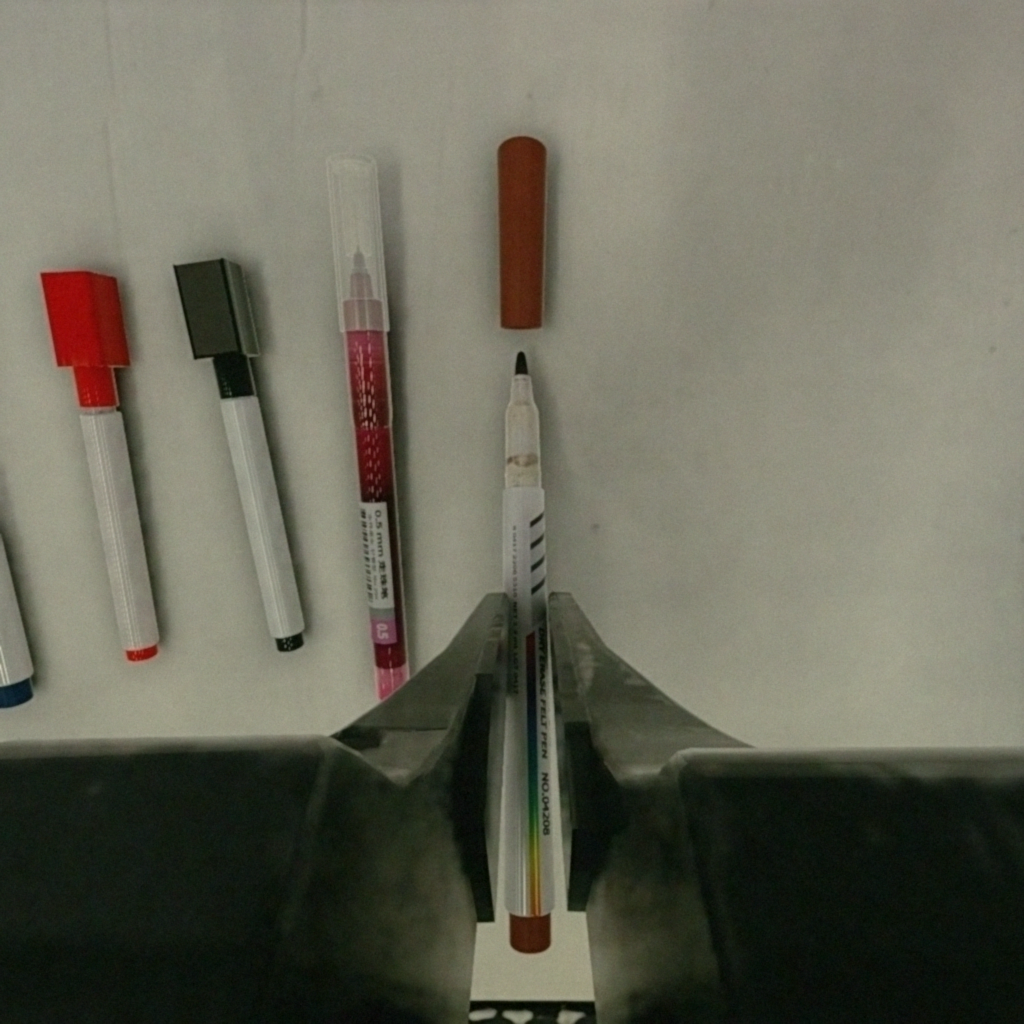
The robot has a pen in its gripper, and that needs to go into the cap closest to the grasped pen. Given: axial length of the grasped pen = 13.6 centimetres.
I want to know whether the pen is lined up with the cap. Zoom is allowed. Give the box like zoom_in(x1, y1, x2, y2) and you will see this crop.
zoom_in(430, 300, 580, 450)
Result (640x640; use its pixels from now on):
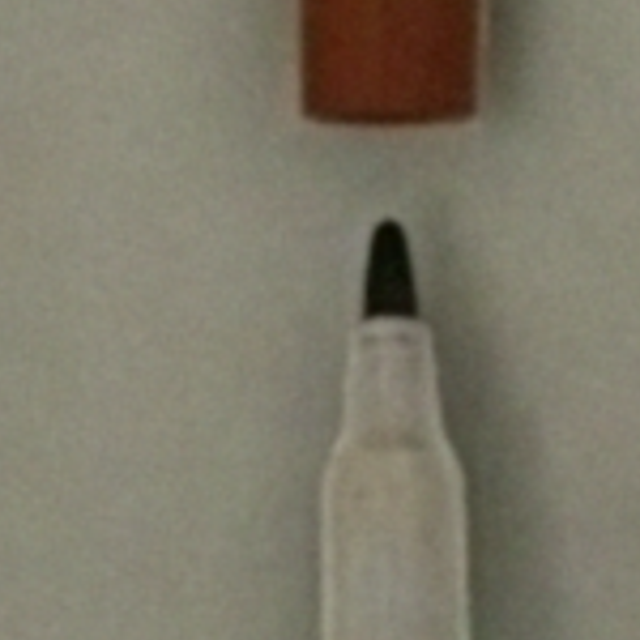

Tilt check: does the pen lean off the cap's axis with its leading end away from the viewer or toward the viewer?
Away

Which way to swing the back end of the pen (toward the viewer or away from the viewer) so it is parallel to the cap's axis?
Away

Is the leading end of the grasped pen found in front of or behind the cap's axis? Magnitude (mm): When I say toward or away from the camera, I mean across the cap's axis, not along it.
Unclear from this view: probably between 2.0 mm in front and 16.0 mm behind. A closer look or another angle would help.
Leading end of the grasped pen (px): (388, 220)
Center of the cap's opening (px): (390, 121)
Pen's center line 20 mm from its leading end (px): (393, 538)
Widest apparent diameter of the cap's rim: 154 px
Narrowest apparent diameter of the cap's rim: 10 px
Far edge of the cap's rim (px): (390, 125)
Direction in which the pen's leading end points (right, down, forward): [-0.01, -0.98, 0.19]
